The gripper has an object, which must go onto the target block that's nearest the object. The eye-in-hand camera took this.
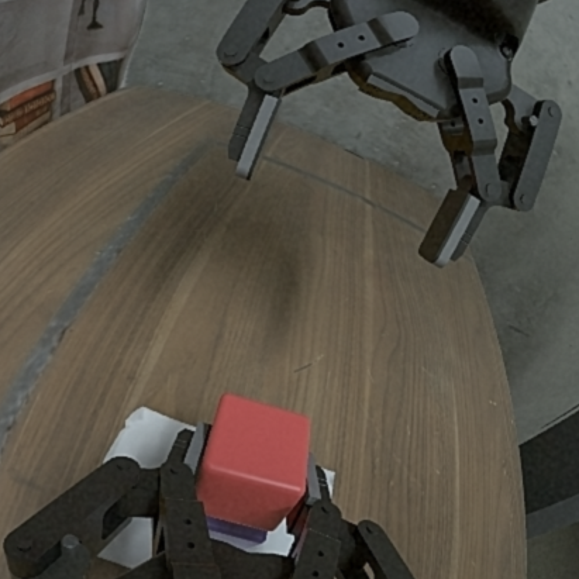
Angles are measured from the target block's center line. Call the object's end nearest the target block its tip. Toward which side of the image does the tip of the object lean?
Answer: Right
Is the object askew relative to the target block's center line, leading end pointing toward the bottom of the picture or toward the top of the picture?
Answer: down
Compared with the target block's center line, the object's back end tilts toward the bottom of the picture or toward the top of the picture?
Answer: up
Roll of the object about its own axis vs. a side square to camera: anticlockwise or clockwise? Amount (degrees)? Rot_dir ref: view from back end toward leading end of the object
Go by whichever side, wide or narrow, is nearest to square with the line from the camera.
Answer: anticlockwise, 12°
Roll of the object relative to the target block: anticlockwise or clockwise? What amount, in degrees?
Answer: 0°
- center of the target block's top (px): (237, 496)
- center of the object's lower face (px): (239, 487)
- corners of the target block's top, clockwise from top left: (210, 451), (279, 473), (265, 542), (191, 521)
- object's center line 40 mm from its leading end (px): (261, 440)
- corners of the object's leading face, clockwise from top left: (208, 443), (282, 464), (273, 533), (189, 512)
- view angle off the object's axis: 32°
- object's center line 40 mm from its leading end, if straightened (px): (265, 459)
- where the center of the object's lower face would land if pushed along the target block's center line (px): (232, 494)
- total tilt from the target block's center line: 12°
